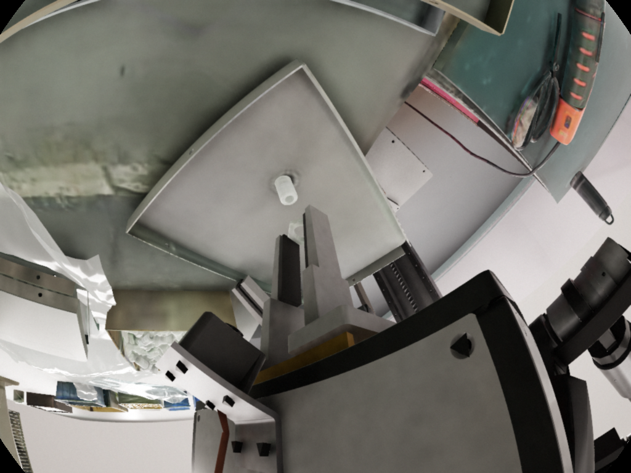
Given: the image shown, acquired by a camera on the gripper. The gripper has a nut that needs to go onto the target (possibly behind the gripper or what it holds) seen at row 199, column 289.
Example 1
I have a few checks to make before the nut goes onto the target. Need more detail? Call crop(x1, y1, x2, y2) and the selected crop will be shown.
crop(240, 170, 340, 270)
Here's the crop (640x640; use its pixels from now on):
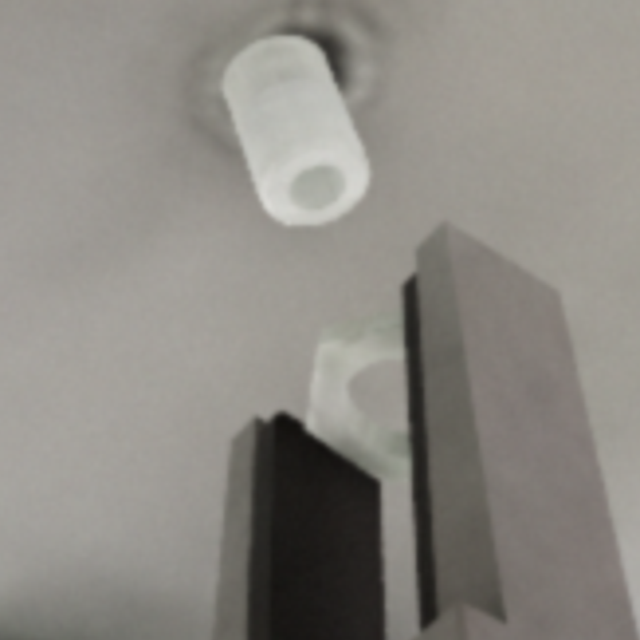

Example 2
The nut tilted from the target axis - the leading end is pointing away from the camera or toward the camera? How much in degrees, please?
away, 18°

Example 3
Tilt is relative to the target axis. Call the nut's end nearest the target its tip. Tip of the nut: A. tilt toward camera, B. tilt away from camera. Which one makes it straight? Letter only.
A

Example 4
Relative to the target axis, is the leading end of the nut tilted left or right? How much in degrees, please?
right, 18°

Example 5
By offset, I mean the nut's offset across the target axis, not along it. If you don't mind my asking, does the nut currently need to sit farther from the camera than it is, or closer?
closer

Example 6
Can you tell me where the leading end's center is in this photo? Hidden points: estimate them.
(407, 384)

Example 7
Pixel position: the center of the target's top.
(317, 188)

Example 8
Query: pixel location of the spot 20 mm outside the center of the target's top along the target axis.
(374, 337)

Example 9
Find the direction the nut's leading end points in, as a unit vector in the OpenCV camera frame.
[0.07, -0.63, 0.78]

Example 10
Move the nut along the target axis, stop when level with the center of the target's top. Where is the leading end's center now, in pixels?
(350, 239)

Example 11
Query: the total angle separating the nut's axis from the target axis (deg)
26°

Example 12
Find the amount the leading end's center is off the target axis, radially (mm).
9 mm
